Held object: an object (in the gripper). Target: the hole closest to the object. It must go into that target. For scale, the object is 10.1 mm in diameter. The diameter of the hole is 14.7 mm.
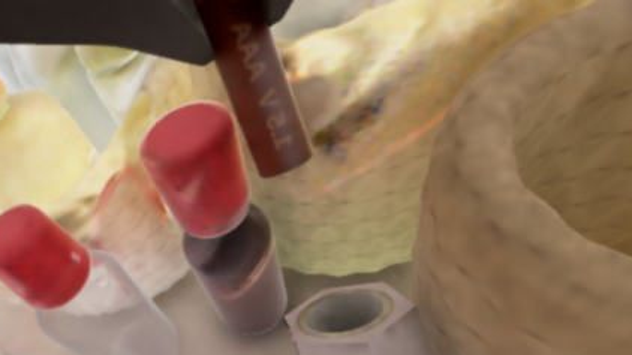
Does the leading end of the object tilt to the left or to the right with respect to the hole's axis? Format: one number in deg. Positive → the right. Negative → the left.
0
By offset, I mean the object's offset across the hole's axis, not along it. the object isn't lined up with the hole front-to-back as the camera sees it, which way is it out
back, away from the camera
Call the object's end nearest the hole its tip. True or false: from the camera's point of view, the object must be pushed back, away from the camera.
False
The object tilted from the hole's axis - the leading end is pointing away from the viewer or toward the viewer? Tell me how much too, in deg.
Away, 2 deg
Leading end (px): [286, 167]
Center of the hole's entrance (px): [341, 311]
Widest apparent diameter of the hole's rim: 81 px
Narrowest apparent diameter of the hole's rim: 37 px
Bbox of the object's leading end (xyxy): [260, 155, 314, 179]
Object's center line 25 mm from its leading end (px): [236, 32]
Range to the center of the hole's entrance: 8.2 cm
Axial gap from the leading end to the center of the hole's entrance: 30.9 mm
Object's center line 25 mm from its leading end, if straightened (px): [237, 33]
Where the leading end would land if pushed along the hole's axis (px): [338, 304]
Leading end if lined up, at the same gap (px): [288, 169]
